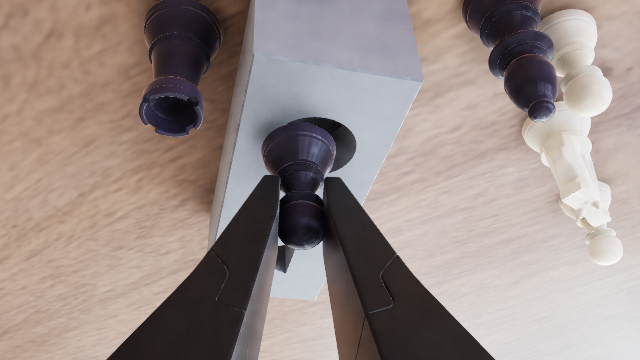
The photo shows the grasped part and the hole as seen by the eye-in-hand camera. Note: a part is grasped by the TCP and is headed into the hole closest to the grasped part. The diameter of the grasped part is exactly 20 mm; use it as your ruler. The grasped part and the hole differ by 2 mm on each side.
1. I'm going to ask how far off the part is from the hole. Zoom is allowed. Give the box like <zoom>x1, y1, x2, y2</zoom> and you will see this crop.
<zoom>190, 30, 460, 300</zoom>
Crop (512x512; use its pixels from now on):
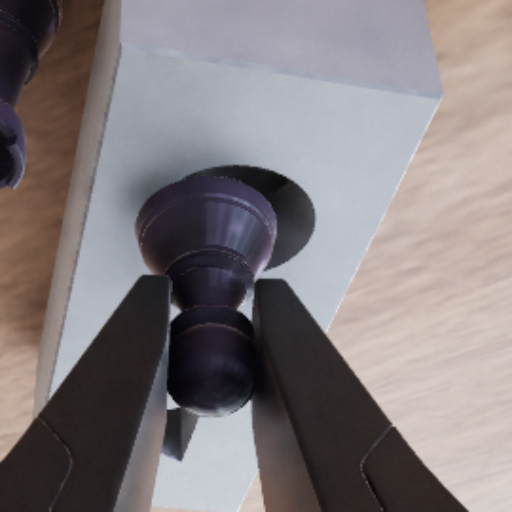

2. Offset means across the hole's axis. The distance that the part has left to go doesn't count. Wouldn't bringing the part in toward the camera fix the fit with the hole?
No

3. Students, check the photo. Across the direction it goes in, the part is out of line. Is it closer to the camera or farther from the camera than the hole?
Closer

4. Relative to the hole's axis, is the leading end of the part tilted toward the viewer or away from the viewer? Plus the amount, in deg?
4 degrees away
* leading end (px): (206, 228)
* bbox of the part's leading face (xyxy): [134, 175, 276, 276]
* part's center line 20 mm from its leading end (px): (210, 336)
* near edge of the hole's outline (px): (231, 165)
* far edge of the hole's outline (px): (234, 276)
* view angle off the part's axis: 44 degrees

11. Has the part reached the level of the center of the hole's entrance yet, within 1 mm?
no
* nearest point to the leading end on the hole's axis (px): (234, 242)
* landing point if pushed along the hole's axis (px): (205, 209)
